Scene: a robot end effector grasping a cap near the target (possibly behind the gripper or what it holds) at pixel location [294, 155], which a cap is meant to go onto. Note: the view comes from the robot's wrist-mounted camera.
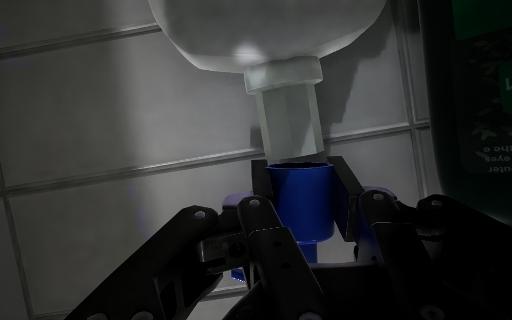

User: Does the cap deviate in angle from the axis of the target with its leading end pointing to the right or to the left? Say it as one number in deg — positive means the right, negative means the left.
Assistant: 7
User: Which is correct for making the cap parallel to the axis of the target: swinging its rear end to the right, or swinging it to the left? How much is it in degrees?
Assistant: 7 degrees right
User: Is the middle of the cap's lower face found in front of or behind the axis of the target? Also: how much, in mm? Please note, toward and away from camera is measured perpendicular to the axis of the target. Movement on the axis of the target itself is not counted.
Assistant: Hard to tell from this view: somewhere between 1.0 mm in front and 23.0 mm behind. I'd look again from closer, or from another side.
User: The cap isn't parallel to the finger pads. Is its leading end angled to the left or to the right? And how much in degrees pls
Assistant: 0 degrees
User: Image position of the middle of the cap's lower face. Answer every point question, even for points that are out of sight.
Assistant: [298, 165]
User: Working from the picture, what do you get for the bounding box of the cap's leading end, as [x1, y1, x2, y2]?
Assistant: [264, 161, 333, 168]
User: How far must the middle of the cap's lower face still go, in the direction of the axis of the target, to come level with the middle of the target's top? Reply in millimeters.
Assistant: 4.7 mm
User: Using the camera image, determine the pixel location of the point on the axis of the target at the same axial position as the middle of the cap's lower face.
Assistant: [296, 166]
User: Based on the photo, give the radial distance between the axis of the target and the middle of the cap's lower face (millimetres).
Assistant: 2.7
